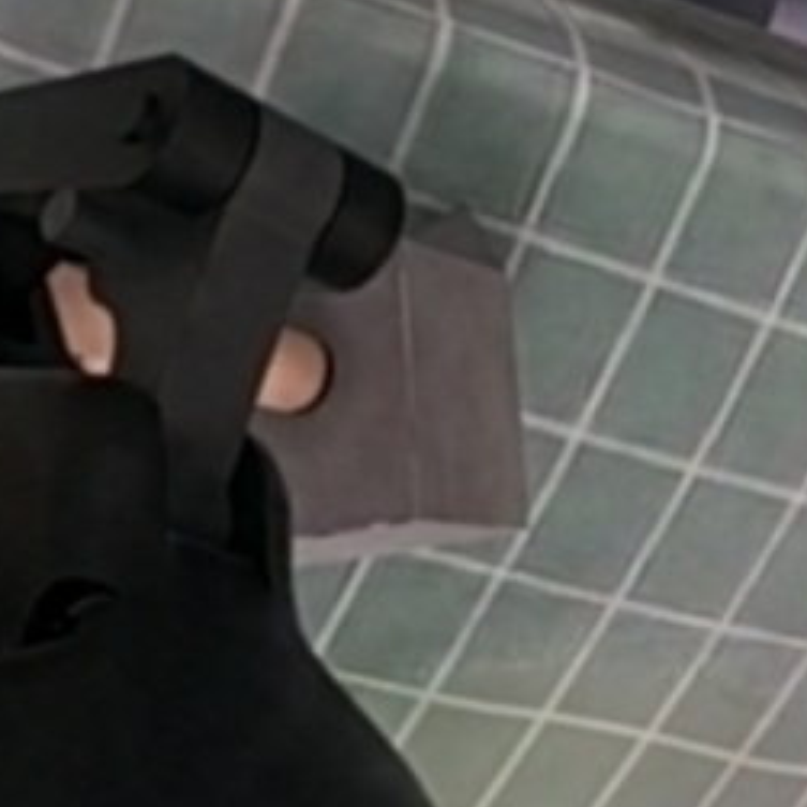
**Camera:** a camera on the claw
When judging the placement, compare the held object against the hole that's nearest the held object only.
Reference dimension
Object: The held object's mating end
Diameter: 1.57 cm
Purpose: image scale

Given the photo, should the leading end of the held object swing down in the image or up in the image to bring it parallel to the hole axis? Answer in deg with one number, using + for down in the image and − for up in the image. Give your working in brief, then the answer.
Leading end at (302,375)
50 mm back along its center line: (115,317)
If it were straight, that would be at (106,330)
The difference has a component of 14.7 px up in the image
At about 5.63 px/mm, that's 14.7 / 5.63 = 2.6 mm
Its rear end leans asin(2.6 / 50) = 3° that way, so its leading end points down in the image
Answer: -3
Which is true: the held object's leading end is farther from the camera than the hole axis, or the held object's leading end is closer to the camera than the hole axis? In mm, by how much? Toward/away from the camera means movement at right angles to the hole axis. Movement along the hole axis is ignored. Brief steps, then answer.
Leading end at (302,375), hole at (303,374)
Gap along the axis ≈ 2.1 mm
Pushed straight in, it lands at (309,376)
Its miss has a component of 6.3 px closer to the camera
Scale that way ≈ 3.51 px/mm
Offset = 6.3 / 3.51 = 1.8 mm
Answer: Closer, 1.8 mm
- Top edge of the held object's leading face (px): (311,340)
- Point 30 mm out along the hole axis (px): (193,349)
